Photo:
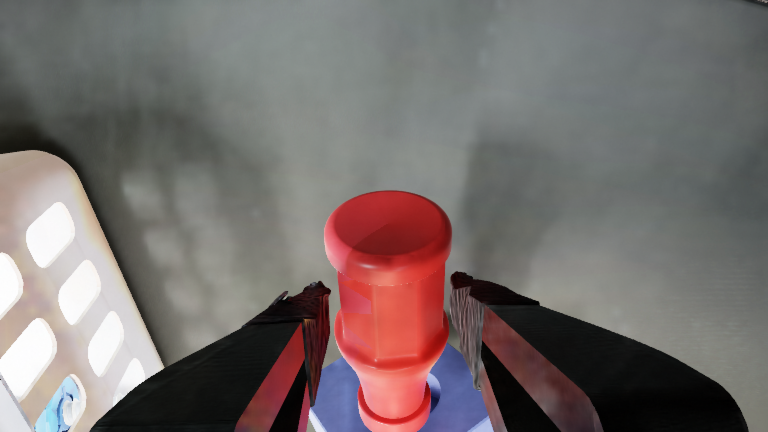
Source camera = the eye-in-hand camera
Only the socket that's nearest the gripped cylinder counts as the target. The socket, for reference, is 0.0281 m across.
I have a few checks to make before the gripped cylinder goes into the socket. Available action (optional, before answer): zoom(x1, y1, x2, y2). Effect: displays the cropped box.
zoom(240, 162, 510, 432)
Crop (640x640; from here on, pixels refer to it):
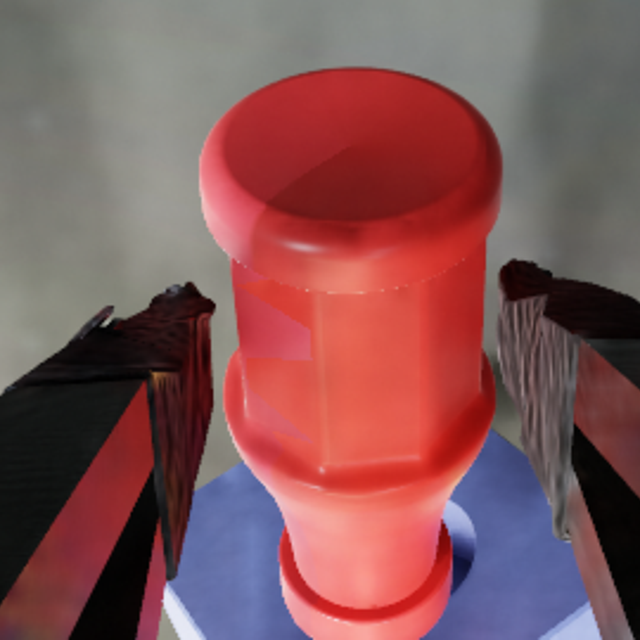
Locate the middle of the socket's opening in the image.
(387, 557)
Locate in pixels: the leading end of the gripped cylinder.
(366, 583)
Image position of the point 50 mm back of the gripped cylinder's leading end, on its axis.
(356, 318)
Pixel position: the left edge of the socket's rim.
(302, 592)
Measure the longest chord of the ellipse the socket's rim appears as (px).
183 px
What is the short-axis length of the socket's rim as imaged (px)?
129 px
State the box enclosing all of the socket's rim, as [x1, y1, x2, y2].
[300, 491, 475, 631]
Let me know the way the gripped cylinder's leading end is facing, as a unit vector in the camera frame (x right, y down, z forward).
[0.03, 0.81, 0.59]
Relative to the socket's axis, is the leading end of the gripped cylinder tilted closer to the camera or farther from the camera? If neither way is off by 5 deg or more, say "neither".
farther
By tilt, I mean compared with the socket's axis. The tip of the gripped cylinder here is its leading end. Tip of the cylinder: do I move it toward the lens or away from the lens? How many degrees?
Toward the lens, 13°
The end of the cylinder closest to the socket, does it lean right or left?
It leans left.
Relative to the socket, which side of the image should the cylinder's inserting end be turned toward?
Right
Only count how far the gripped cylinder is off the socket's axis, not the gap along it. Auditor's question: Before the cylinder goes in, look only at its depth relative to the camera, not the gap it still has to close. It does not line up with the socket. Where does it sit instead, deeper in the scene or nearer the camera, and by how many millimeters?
Nearer the camera, 18.3 mm
